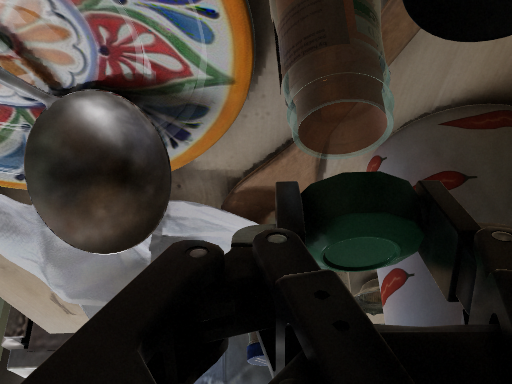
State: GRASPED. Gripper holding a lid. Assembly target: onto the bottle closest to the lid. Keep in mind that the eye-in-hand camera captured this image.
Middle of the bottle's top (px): [342, 131]
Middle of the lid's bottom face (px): [353, 207]
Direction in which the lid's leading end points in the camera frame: [-0.01, -0.83, 0.55]
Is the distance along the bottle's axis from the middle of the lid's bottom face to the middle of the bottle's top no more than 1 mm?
No
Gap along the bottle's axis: 0.0264 m
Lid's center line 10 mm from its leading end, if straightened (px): [357, 234]
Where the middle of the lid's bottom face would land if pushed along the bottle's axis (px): [344, 141]
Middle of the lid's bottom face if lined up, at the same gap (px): [352, 198]
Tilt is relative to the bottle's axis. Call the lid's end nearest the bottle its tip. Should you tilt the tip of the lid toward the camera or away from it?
toward
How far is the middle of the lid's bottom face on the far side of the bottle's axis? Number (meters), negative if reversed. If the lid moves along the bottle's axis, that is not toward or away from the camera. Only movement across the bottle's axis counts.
0.0060
